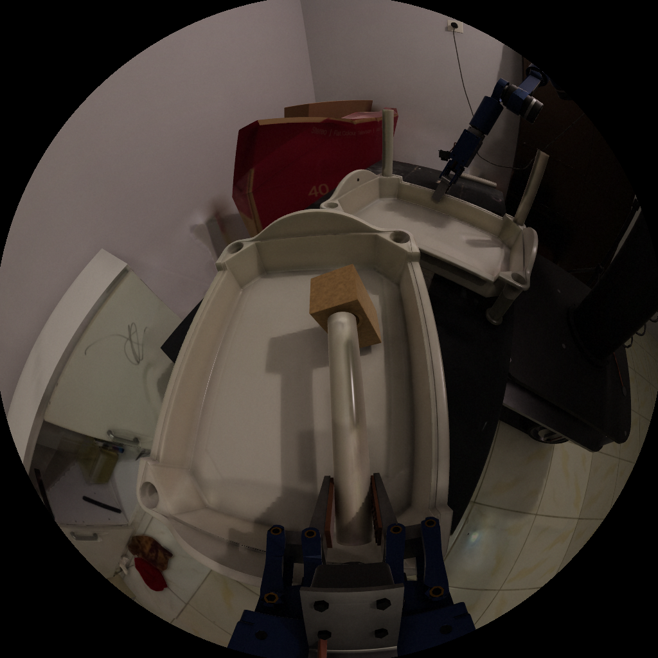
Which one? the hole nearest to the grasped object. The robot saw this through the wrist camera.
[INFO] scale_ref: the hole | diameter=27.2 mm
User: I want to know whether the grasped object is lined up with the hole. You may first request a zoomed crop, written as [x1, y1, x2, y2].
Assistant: [260, 290, 410, 440]
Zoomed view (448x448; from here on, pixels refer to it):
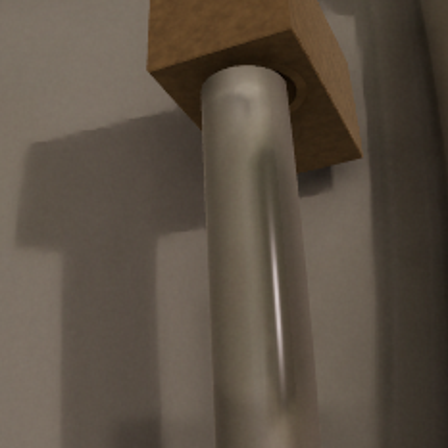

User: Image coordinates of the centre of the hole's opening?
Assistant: [254, 94]

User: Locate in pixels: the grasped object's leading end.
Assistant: [243, 89]

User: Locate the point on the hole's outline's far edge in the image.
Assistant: [255, 117]

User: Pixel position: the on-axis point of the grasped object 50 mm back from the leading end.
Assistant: [254, 241]

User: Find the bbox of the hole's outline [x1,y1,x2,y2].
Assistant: [211, 68, 296, 118]

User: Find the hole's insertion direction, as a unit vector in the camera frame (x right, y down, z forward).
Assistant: [-0.02, -0.83, 0.55]

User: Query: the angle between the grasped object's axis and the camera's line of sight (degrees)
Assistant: 56.2°

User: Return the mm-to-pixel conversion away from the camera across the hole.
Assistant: 1.8

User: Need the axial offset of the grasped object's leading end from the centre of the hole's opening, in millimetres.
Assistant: 2.2 mm

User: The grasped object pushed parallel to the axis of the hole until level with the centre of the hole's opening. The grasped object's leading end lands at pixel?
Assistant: [243, 84]

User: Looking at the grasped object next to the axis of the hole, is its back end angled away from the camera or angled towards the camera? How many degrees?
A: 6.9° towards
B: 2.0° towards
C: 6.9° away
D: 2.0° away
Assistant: D

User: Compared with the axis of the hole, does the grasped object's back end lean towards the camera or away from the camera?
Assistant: away

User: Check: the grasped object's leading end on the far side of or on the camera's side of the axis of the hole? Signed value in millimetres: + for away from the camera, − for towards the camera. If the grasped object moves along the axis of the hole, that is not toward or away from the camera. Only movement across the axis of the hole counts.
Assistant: -6.0
